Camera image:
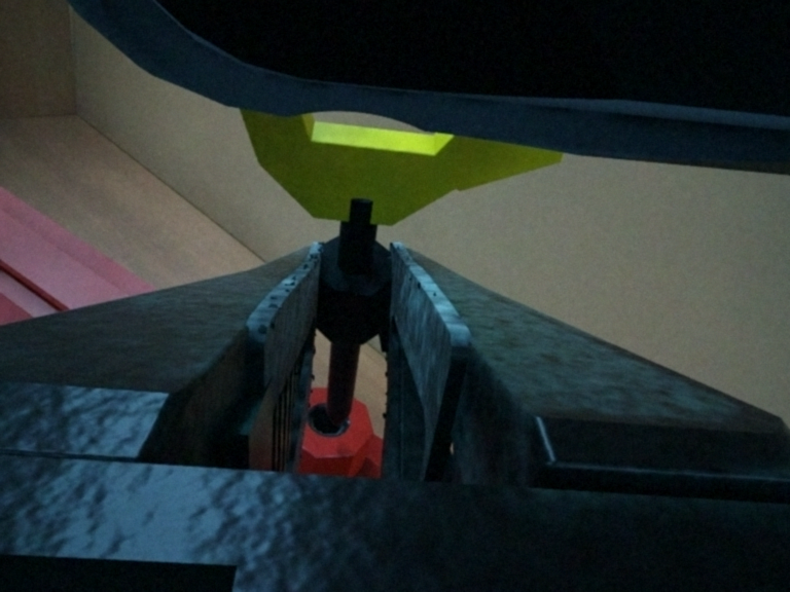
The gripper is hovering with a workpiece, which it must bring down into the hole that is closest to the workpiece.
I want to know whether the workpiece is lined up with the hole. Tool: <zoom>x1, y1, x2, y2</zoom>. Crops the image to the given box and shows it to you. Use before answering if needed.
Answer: <zoom>240, 310, 420, 490</zoom>
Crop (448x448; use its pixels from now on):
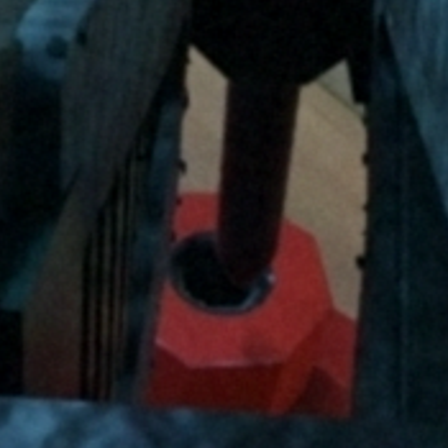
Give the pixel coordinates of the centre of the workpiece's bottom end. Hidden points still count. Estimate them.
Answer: (243, 276)
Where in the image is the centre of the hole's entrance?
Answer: (220, 272)
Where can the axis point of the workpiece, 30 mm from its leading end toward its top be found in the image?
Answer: (263, 89)
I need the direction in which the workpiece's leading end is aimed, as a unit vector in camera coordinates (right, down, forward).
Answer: [-0.13, 0.66, 0.74]
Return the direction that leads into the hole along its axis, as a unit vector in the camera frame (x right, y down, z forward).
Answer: [-0.26, 0.78, 0.58]
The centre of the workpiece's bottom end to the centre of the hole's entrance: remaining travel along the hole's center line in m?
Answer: 0.0051 m
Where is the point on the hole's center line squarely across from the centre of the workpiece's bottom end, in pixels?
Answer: (230, 238)
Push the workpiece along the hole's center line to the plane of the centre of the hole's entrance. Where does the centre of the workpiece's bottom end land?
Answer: (232, 310)
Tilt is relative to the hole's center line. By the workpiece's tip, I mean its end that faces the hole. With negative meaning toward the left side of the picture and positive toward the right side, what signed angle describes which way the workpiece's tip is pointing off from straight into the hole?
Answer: +6°
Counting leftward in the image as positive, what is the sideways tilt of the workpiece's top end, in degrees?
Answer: 6°
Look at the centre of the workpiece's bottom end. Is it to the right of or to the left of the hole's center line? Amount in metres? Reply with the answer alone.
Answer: right, 0.0022 m
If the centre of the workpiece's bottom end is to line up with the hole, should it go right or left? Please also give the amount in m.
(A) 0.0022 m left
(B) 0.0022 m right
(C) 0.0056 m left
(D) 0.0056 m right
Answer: A
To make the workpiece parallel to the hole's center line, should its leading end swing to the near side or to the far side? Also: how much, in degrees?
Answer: near side, 13 degrees
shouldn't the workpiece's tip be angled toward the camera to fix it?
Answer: yes
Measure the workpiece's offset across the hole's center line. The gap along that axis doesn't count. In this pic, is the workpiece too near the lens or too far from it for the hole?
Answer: Too near
